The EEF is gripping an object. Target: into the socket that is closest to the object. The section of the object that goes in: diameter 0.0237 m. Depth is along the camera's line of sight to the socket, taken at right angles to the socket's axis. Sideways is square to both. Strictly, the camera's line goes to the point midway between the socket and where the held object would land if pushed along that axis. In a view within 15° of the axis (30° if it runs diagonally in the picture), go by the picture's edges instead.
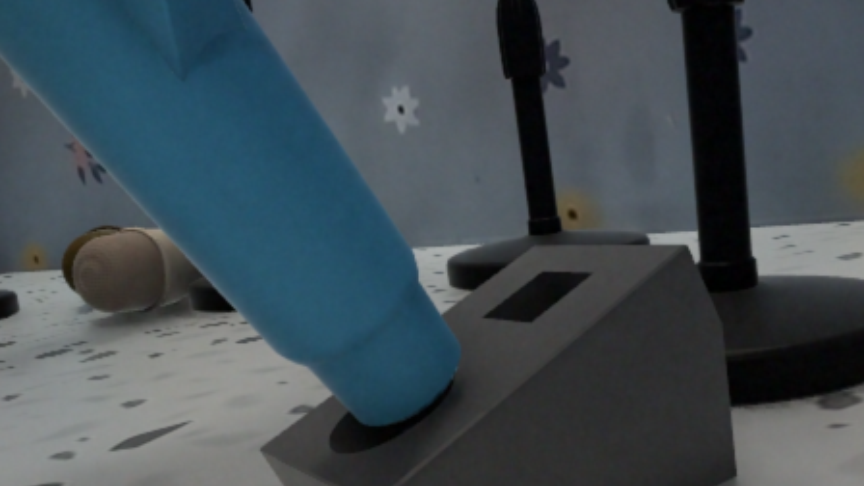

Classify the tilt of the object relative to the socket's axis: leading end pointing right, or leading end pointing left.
Right

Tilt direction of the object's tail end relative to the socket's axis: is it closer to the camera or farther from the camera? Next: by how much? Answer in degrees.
Closer, 9°

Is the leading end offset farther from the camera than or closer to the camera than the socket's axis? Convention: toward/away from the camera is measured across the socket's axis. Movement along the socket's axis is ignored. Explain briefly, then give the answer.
Leading end at (411, 383), socket at (391, 408)
Gap along the axis ≈ 3.6 mm
Pushed straight in, it lands at (421, 399)
Its miss has a component of 7.6 px closer to the camera
Scale that way ≈ 1.97 px/mm
Offset = 7.6 / 1.97 = 3.9 mm
=> Closer

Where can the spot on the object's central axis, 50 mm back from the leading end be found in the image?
(239, 168)

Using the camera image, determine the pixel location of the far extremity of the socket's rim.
(380, 387)

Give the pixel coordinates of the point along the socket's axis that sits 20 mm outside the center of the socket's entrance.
(338, 320)

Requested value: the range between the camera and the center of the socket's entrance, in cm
18.1 cm

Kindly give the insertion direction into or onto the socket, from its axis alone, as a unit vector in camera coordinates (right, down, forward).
[0.42, 0.85, 0.33]

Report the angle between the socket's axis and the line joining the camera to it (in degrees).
69°

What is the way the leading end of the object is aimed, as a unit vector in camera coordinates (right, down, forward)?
[0.46, 0.74, 0.49]

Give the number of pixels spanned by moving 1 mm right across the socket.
5.5

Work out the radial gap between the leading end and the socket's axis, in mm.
6.7 mm
